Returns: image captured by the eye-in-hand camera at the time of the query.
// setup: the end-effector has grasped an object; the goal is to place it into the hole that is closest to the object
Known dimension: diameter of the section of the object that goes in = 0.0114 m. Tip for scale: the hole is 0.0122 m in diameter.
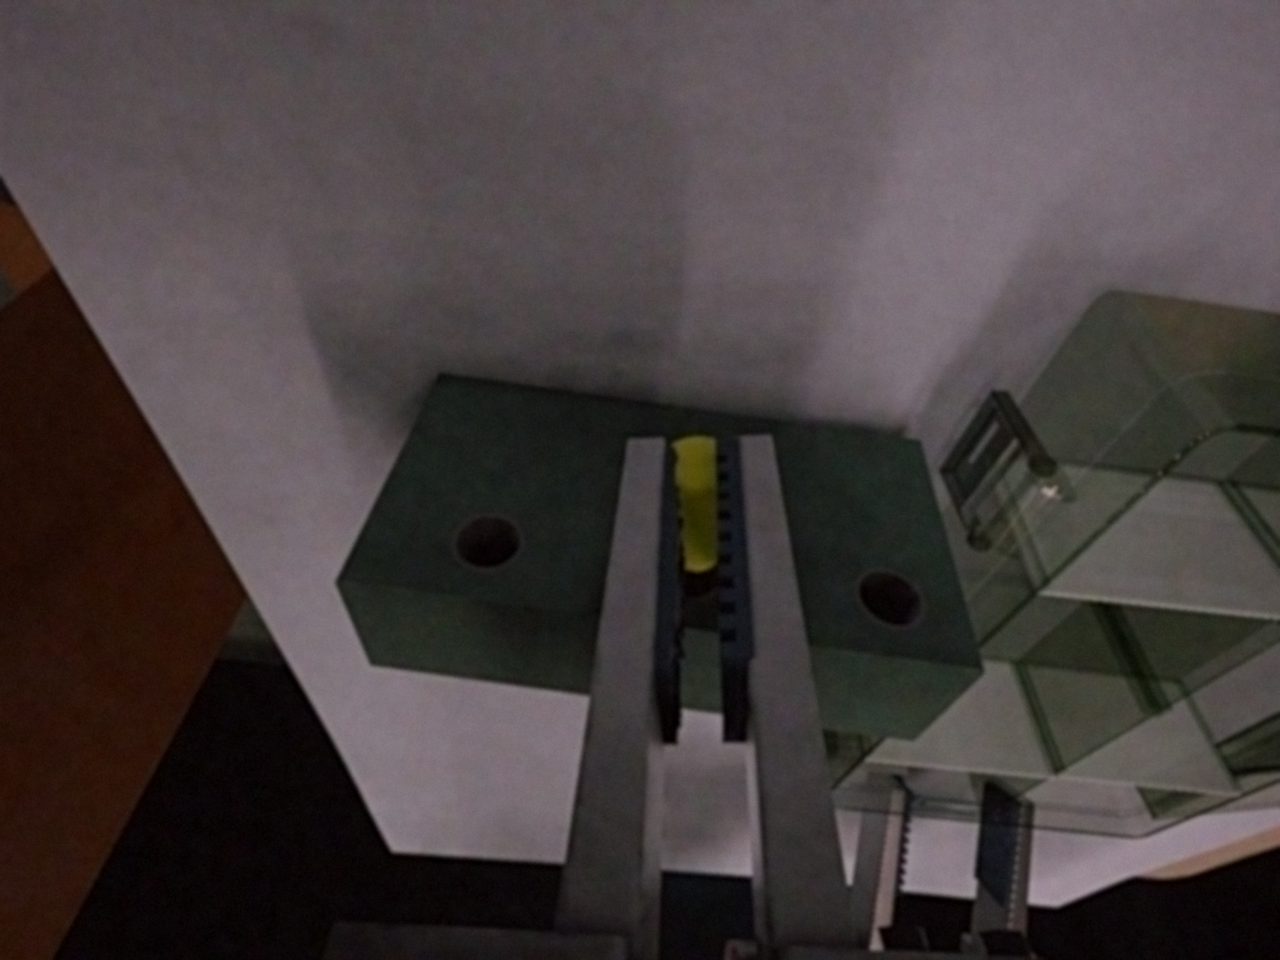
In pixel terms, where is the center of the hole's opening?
[689, 569]
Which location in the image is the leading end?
[696, 558]
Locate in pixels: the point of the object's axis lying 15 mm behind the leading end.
[698, 501]
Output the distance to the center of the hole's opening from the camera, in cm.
12.9 cm
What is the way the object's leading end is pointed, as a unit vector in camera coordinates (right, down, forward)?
[0.03, 0.73, 0.68]
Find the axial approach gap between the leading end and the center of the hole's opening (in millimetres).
3.8
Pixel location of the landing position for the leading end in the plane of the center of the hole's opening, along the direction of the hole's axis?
[692, 569]
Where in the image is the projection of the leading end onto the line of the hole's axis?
[692, 558]
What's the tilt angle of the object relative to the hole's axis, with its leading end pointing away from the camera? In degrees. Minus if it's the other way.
-2
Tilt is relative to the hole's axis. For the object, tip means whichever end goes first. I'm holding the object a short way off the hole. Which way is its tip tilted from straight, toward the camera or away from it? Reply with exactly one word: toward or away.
toward
